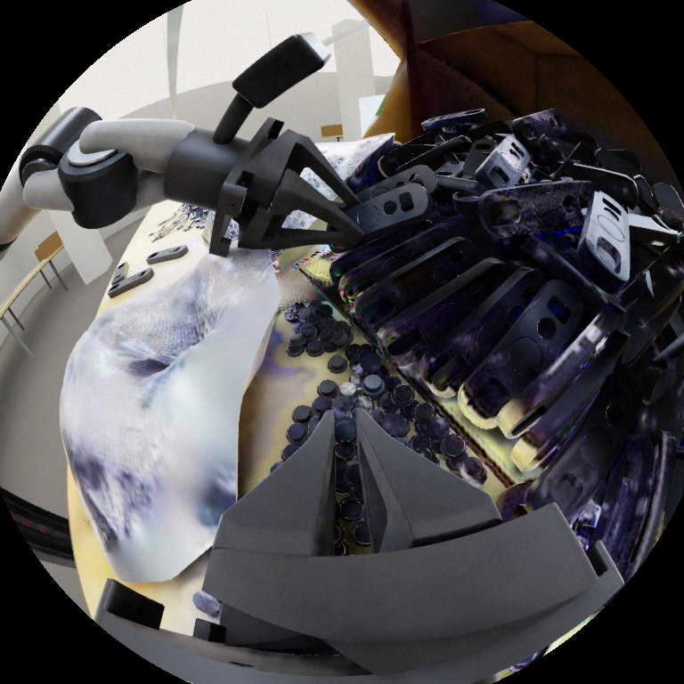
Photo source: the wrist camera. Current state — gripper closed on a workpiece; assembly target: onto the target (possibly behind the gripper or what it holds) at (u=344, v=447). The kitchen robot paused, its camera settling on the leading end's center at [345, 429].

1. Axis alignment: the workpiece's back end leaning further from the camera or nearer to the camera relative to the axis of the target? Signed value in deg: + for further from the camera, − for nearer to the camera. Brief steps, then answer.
Leading end at [345, 429]
10 mm back along its center line: [346, 434]
If it were straight, that would be at [343, 420]
The difference has a component of 12.2 px nearer to the camera
At about 2.04 px/mm, that's 12.2 / 2.04 = 6.0 mm
Its back end leans asin(6.0 / 10) = 37° that way, so its leading end points further from the camera
=> -37
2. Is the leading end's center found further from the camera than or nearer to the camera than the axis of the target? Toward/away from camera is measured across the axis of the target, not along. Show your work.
Leading end at [345, 429], target at [344, 447]
Gap along the axis ≈ 6.5 mm
Pushed straight on, it lands at [346, 434]
Its miss has a component of 12.0 px further from the camera
Scale that way ≈ 1.85 px/mm
Offset = 12.0 / 1.85 = 6.5 mm
=> Further
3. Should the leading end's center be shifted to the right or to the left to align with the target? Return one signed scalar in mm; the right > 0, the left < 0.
-2.1
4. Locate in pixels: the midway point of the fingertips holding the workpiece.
[345, 420]
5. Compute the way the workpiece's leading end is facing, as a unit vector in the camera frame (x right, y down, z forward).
[-0.03, 0.12, 0.99]
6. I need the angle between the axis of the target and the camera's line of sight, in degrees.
20°
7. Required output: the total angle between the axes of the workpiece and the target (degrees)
37°
